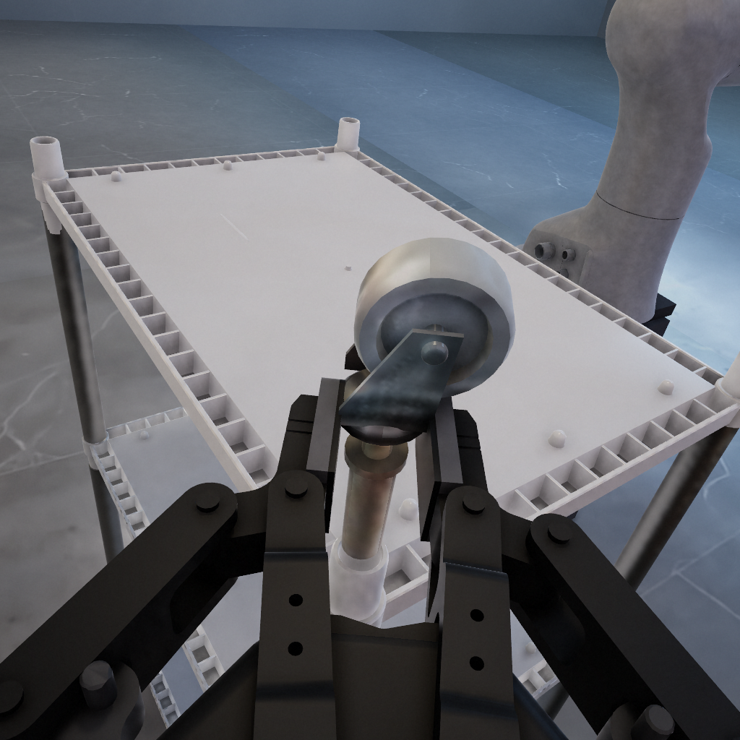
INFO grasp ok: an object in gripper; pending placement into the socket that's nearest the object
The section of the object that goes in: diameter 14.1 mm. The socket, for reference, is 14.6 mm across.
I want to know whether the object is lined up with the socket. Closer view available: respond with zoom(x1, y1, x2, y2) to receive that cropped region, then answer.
zoom(280, 420, 450, 590)
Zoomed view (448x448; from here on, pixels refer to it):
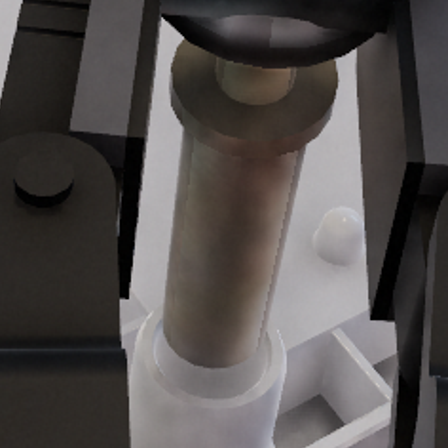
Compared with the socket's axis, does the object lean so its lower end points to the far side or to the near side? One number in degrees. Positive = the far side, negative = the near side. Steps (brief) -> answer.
If it were straight, the object would be seen about 38° from end-on
It's seen about 32° from end-on
Its rear end leans 38 - 32 = 6° to the near side, so its lower end points to the far side
Answer: 6
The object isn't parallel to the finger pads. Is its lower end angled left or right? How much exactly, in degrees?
Left, 2 degrees
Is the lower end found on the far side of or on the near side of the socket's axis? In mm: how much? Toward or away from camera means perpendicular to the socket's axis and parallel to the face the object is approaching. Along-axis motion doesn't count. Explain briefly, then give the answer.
Lower end at (213, 334), socket at (212, 347)
Gap along the axis ≈ 2.2 mm
Pushed straight in, it lands at (211, 344)
Its miss has a component of 2.4 px to the far side
Scale that way ≈ 6.25 px/mm
Offset = 2.4 / 6.25 = 0.4 mm
Answer: Far side, 0.4 mm
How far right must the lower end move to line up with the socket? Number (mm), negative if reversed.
0.2
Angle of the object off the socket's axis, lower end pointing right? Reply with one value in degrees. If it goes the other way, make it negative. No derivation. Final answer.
-1
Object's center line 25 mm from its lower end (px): (238, 221)
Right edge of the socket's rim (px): (269, 359)
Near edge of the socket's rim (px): (203, 395)
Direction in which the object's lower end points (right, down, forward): [-0.13, 0.73, 0.67]
